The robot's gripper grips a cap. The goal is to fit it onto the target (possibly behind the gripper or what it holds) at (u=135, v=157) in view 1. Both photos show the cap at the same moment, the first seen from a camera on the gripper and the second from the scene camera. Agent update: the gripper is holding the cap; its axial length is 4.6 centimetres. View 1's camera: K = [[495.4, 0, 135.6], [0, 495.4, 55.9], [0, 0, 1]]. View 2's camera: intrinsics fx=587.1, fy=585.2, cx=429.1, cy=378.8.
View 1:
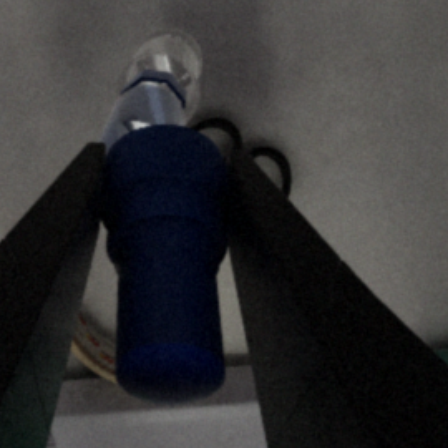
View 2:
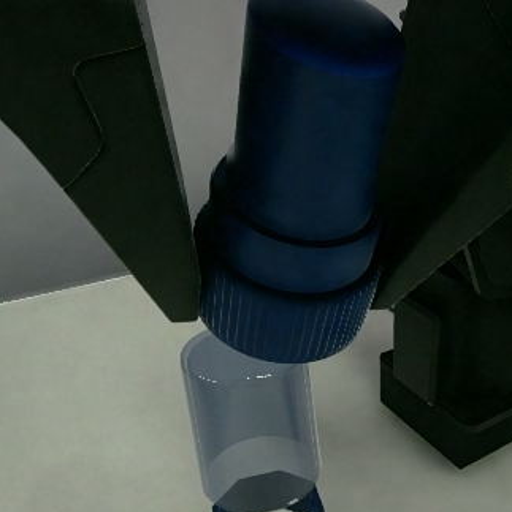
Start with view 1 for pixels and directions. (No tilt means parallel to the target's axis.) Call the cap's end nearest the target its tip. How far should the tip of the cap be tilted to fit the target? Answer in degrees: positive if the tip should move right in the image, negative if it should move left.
+10°
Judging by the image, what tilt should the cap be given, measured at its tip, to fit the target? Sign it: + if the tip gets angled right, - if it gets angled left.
10°
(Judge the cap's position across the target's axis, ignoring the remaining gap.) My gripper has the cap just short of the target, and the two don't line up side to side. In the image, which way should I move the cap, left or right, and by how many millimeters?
Left, 7.2 mm
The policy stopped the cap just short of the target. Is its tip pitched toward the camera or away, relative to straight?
Its tip is pitched toward the camera.
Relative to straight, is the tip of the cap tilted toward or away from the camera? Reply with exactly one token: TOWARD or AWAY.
TOWARD
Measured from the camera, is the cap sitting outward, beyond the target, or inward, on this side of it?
Inward
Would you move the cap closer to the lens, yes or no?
No
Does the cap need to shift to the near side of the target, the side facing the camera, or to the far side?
far
